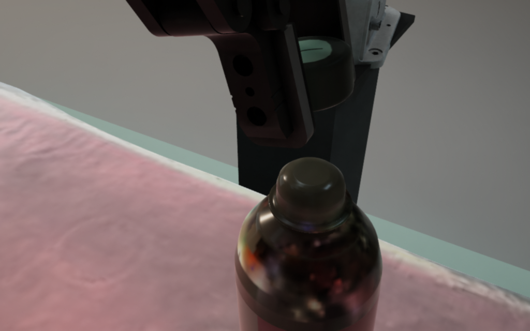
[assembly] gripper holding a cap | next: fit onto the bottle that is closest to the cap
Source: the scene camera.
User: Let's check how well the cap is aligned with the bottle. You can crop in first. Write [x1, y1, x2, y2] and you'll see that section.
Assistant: [190, 0, 440, 250]
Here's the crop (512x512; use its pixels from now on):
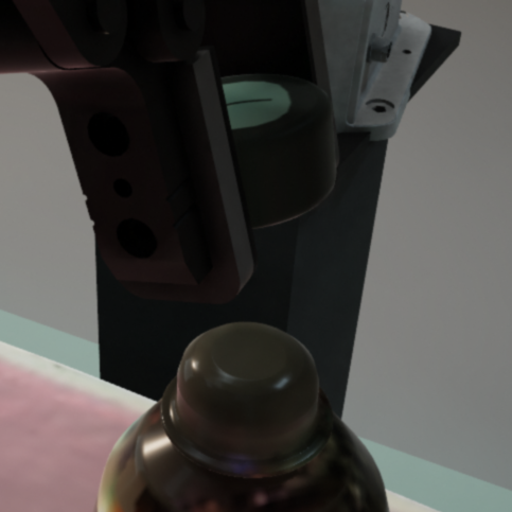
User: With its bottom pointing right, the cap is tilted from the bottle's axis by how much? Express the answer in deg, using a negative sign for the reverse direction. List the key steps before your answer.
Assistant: Bottom at (244, 192)
10 mm back along its center line: (239, 135)
If it were straight, that would be at (248, 138)
The difference has a component of 9.2 px left
At about 6.41 px/mm, that's 9.2 / 6.41 = 1.4 mm
Its top leans asin(1.4 / 10) = 8° that way, so its bottom points right
Answer: 8
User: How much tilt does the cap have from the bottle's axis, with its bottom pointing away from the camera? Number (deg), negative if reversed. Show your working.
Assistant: Bottom at (244, 192)
10 mm back along its center line: (239, 135)
If it were straight, that would be at (248, 138)
The difference has a component of 2.9 px farther from the camera
At about 3.21 px/mm, that's 2.9 / 3.21 = 0.9 mm
Its top leans asin(0.9 / 10) = 5° that way, so its bottom points closer to the camera
Answer: -5
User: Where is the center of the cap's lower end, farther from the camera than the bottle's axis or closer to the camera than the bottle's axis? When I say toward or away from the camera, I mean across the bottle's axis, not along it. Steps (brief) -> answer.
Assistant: Bottom at (244, 192), bottle at (249, 353)
Gap along the axis ≈ 32.8 mm
Pushed straight on, it lands at (233, 346)
Its miss has a component of 6.6 px farther from the camera
Scale that way ≈ 3.61 px/mm
Offset = 6.6 / 3.61 = 1.8 mm
Answer: farther
